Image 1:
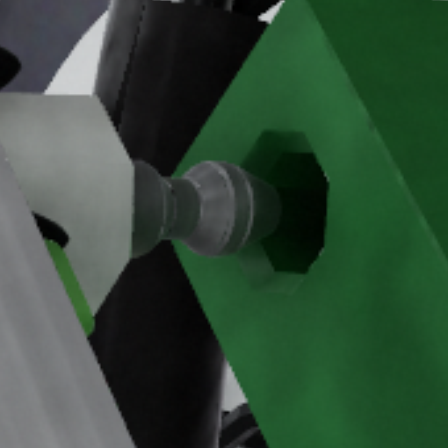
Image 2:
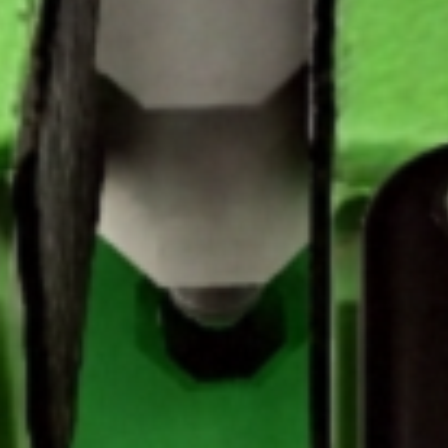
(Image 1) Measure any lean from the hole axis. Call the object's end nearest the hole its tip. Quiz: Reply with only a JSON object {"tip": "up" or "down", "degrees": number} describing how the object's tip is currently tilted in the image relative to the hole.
{"tip": "up", "degrees": 2}

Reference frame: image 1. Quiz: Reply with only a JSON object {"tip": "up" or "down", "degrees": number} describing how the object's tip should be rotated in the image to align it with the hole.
{"tip": "down", "degrees": 2}

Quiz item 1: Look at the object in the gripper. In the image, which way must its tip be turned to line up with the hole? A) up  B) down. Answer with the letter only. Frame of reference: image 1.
B
